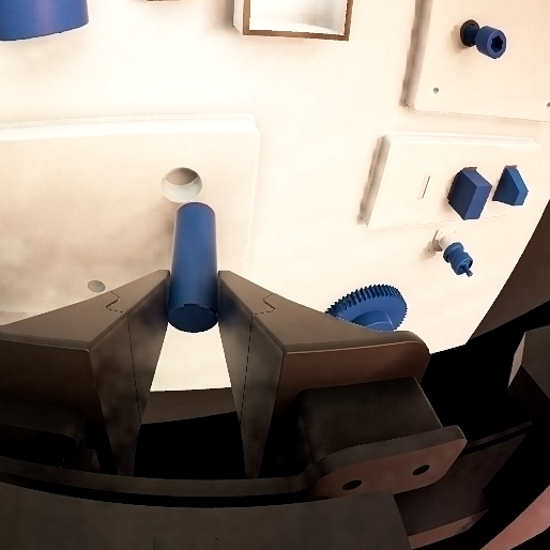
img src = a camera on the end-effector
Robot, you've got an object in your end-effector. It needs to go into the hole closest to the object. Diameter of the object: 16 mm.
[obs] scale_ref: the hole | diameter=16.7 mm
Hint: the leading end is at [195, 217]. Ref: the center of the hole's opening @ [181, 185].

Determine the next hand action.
Swing the object's rear end 5 degrees to the right and 4 degrees toward the viewer, pivoting on its leading end. Move the object 0.005 m to the left and 0.008 m toward the viewer. Then guide it straight in.
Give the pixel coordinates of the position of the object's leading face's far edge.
[196, 231]
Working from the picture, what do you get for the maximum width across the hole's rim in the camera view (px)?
41 px
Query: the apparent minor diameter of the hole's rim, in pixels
35 px
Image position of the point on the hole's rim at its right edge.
[201, 183]
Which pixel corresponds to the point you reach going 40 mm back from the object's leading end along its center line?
[193, 297]
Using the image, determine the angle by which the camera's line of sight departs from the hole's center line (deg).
32 degrees
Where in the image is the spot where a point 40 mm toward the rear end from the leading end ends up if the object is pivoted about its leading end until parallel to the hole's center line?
[204, 291]
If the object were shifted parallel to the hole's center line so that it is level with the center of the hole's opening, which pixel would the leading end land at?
[193, 200]
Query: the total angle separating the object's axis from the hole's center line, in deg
6 degrees
